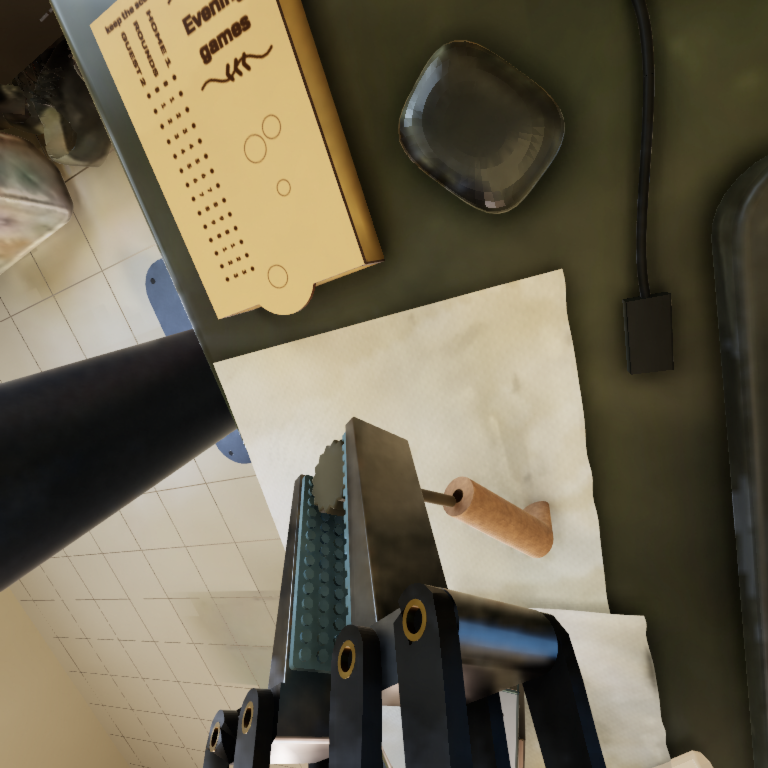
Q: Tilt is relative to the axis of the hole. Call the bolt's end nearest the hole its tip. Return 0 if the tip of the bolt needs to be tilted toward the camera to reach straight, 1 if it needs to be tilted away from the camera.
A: 0
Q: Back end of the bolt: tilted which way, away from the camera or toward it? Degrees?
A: Toward the camera, 6°
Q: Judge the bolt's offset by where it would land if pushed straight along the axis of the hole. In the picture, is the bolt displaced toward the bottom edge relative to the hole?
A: Yes
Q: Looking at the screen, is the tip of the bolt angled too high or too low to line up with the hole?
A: Too high
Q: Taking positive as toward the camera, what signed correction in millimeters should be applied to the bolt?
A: -1.0 mm
